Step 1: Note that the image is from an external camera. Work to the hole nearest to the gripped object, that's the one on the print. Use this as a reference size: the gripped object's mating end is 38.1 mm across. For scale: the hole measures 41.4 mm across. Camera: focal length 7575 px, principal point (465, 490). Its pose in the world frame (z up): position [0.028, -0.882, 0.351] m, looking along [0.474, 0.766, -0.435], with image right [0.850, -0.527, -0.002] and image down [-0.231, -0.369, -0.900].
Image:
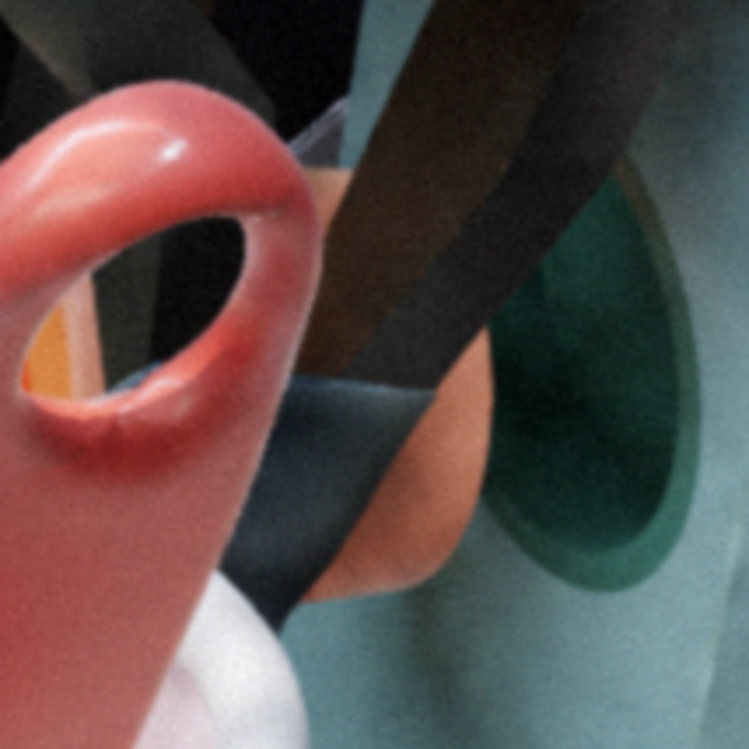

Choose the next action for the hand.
Swing the gripped object's tail end 12° toward the bottom of the picture, pivoting on its leading end. Move the gripped object 1.6 mm toward the top of the picture and 6.3 mm to the near side. Then guide it straight in.
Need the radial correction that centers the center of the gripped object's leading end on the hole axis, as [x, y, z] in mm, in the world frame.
[0.0, -4.8, 4.4]
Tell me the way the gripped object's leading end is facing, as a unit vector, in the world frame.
[0.98, -0.08, -0.18]
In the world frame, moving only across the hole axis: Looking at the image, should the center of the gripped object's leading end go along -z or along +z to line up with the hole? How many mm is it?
+z, 4.4 mm
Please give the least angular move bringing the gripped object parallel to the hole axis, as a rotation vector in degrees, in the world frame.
[0, -11, 5]
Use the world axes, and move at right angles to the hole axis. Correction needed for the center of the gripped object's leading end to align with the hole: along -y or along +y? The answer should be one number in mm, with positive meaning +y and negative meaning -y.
-4.8
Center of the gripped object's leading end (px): (395, 382)
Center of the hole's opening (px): (548, 323)
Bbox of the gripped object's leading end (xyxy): [300, 174, 496, 589]
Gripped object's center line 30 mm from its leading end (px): (85, 390)
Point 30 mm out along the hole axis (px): (251, 400)
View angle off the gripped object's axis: 62°
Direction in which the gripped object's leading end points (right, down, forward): [0.88, -0.03, 0.48]
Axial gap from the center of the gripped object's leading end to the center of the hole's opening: 12.7 mm
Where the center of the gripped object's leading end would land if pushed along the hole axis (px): (519, 349)
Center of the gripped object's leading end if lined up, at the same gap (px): (424, 355)
